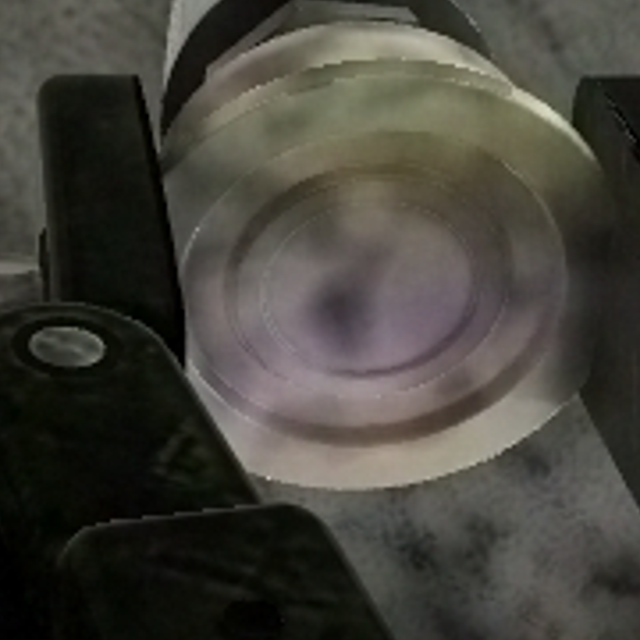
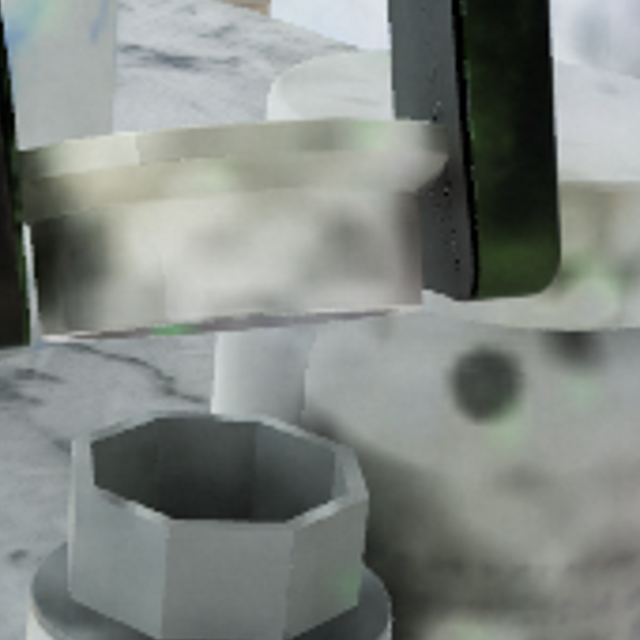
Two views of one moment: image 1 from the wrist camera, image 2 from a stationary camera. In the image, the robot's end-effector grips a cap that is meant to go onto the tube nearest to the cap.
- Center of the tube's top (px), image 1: (343, 155)
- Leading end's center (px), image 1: (346, 188)
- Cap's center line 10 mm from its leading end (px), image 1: (365, 270)
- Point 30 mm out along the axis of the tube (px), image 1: (371, 235)
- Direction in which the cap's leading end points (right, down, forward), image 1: [0.01, -0.51, 0.86]
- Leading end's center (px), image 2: (233, 326)
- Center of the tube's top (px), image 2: (218, 467)
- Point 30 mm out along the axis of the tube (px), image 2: (247, 79)
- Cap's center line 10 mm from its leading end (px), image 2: (222, 191)
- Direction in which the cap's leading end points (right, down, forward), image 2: [0.08, 0.99, 0.09]
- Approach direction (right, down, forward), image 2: [-0.09, 0.88, 0.46]
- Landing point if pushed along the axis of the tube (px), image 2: (223, 465)
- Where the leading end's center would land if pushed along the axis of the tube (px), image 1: (337, 161)
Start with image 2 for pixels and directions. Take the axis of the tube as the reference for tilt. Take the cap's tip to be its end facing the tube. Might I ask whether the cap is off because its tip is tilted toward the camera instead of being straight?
Yes
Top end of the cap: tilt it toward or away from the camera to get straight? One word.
toward
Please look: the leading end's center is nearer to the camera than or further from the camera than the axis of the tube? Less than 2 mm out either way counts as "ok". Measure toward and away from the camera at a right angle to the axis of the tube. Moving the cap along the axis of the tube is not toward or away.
ok
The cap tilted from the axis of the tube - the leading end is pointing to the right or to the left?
Right
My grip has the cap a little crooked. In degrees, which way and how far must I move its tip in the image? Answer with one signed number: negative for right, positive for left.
9°
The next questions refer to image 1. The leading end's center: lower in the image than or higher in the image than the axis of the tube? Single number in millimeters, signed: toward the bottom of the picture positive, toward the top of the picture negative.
0.5
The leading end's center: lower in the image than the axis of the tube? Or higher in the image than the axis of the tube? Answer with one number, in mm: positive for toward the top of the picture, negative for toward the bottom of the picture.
-0.5
